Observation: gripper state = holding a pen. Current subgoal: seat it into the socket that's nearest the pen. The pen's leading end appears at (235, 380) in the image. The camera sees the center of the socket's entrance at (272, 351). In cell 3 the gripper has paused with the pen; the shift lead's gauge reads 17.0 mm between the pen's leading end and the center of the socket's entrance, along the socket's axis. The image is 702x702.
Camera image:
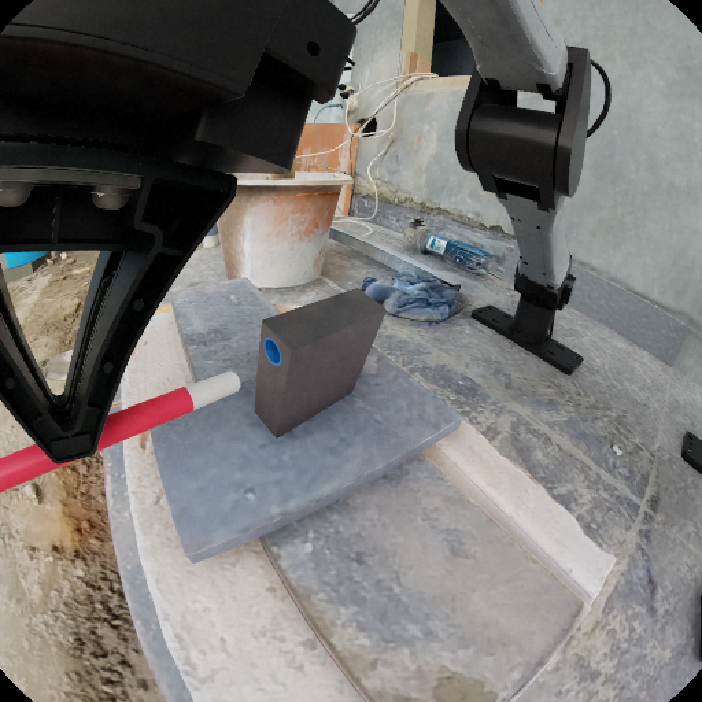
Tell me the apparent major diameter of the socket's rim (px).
26

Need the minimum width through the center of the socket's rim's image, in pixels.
12

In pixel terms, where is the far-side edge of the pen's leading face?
(231, 382)

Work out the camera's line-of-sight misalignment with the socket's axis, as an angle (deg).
62

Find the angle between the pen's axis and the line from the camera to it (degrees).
62

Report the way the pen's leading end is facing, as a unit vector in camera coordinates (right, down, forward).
[0.61, -0.26, 0.75]

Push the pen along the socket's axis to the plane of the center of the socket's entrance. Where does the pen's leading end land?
(272, 363)

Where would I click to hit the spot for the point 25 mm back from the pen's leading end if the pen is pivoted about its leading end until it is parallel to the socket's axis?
(175, 408)

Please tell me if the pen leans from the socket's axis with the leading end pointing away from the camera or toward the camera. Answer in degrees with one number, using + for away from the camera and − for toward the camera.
8

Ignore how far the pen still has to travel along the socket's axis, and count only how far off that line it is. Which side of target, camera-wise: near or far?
Far.

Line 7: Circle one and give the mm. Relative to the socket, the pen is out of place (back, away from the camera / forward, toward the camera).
Back, away from the camera, 4.0 mm

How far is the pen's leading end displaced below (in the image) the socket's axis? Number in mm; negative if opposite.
4.2

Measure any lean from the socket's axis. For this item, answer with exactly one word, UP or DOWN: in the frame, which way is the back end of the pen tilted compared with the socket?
UP

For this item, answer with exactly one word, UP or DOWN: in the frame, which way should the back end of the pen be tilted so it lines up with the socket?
DOWN
